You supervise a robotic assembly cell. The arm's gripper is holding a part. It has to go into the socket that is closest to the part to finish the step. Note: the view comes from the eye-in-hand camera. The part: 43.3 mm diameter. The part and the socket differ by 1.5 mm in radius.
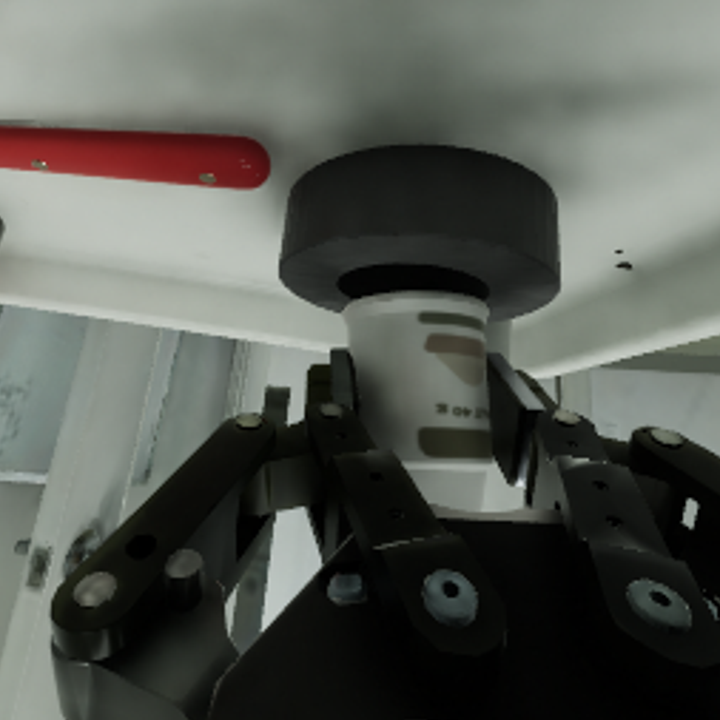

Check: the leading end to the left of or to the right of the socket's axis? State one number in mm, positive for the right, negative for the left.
1.1

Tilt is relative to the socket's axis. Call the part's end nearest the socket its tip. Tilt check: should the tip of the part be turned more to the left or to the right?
right

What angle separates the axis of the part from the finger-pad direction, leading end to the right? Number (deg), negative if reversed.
-0.4

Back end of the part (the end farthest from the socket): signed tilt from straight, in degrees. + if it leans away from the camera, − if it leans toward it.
2.3°

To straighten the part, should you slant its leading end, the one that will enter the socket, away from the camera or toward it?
away
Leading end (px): (413, 310)
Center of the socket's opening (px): (410, 290)
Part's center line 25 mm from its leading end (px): (416, 393)
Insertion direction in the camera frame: [0.13, -0.94, 0.32]
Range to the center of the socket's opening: 17.1 cm
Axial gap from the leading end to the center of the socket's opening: 6.3 mm
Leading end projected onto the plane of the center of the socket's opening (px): (414, 290)
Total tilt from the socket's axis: 5.7°
